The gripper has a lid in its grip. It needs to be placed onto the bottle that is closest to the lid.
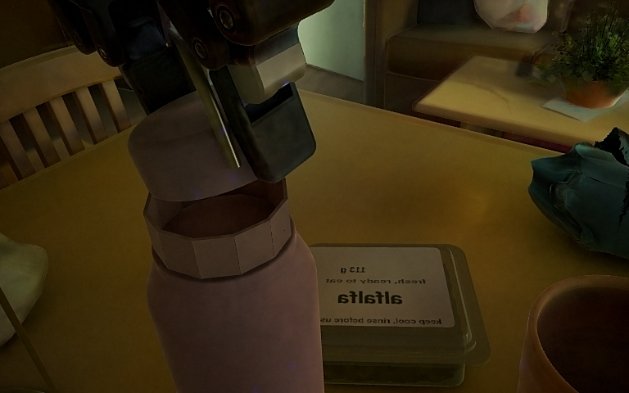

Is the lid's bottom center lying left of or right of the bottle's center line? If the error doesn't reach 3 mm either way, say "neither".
right

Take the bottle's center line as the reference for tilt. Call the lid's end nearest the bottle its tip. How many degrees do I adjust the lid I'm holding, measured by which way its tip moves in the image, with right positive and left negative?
-11.9°

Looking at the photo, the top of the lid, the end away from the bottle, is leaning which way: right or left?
left

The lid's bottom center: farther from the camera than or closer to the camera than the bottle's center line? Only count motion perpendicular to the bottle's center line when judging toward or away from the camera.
farther

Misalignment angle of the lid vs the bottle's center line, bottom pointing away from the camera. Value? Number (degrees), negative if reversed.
-7.9

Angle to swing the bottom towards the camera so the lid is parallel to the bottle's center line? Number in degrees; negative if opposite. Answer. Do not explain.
-7.9

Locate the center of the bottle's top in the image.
x=216, y=194

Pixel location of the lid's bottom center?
x=226, y=156

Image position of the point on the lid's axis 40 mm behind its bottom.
x=182, y=48

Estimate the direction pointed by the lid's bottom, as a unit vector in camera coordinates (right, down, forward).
[0.28, 0.83, 0.48]

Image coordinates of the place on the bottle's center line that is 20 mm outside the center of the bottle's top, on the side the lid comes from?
x=207, y=147

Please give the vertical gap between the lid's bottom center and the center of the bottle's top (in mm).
13.7 mm

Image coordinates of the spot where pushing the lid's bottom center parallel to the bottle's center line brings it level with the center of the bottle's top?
x=232, y=187

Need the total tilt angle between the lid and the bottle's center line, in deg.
14.2°
